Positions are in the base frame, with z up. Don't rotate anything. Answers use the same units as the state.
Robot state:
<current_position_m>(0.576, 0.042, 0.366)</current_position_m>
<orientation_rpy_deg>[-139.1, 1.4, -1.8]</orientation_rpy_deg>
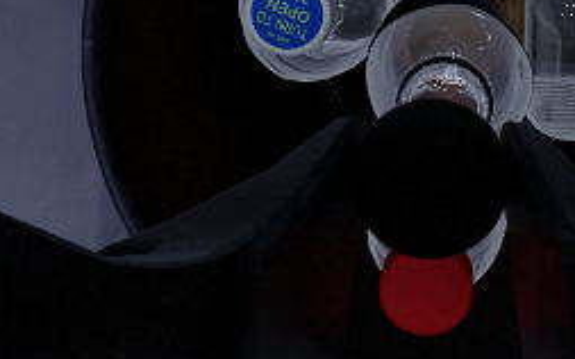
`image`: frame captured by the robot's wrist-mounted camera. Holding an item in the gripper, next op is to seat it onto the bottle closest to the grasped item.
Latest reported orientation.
[-139.1, 1.4, -1.8]
